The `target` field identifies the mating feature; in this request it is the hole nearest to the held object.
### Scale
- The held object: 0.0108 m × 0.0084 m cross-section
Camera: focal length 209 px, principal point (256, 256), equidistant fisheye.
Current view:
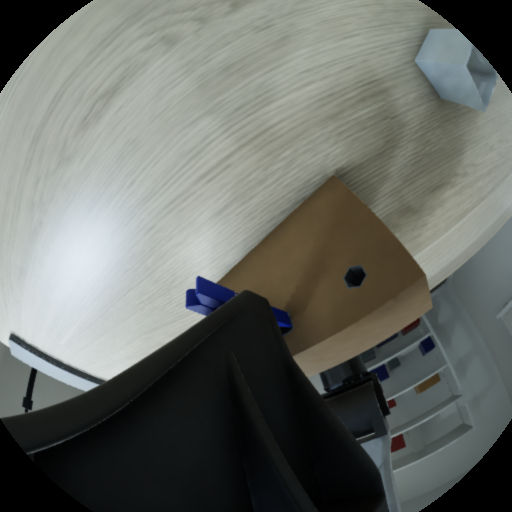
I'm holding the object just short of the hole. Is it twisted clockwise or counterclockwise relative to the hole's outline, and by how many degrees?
Counterclockwise, 7 degrees.

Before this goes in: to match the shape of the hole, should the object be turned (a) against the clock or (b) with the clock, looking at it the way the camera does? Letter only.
b

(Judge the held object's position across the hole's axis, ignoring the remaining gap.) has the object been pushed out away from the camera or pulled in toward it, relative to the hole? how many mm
pulled in toward the camera, 2 mm

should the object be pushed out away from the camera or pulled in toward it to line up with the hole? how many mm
pushed out away from the camera, 2 mm

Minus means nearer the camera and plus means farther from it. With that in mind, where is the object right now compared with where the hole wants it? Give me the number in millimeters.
-2 mm

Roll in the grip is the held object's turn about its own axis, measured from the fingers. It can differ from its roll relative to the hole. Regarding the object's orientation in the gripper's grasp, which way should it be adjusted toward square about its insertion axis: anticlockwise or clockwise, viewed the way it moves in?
Clockwise
